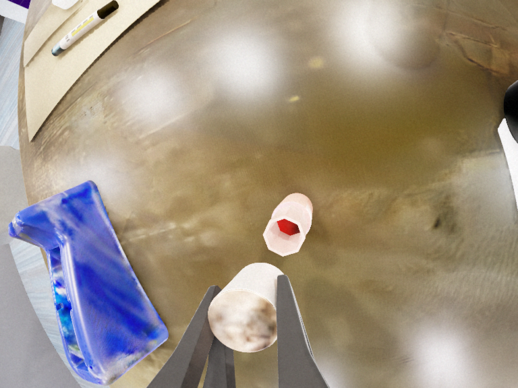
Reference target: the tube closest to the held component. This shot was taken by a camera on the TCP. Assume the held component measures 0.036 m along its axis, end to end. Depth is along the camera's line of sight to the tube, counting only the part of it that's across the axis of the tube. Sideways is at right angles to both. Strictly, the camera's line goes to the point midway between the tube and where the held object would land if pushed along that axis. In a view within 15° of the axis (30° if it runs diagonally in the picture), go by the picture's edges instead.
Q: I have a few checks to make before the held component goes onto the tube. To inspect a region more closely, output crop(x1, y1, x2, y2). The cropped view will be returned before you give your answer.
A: crop(190, 180, 370, 360)
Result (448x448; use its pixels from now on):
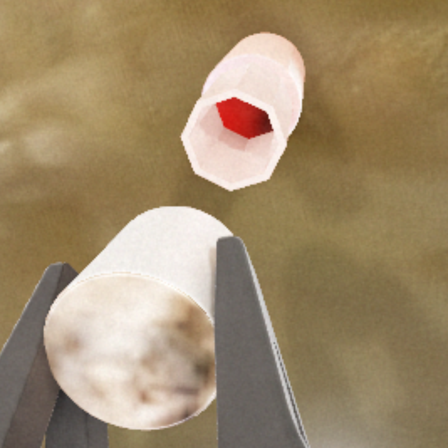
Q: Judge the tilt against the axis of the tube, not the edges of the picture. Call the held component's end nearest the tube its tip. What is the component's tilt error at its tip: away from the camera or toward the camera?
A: The tip is off by 8° away from the camera.
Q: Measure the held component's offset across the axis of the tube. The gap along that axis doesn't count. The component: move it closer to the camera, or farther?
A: Closer
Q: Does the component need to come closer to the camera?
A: Yes.
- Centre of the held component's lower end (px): (178, 270)
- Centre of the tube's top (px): (233, 140)
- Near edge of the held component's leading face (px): (206, 211)
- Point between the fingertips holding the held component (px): (150, 266)
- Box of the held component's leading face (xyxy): [112, 205, 246, 330]
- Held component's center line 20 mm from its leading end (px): (155, 312)
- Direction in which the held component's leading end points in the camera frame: [0.19, 0.02, 0.98]
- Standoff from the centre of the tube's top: 13 mm
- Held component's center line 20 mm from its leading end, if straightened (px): (150, 326)
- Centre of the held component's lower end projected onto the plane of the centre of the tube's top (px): (191, 241)
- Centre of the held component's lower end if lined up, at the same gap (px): (223, 161)
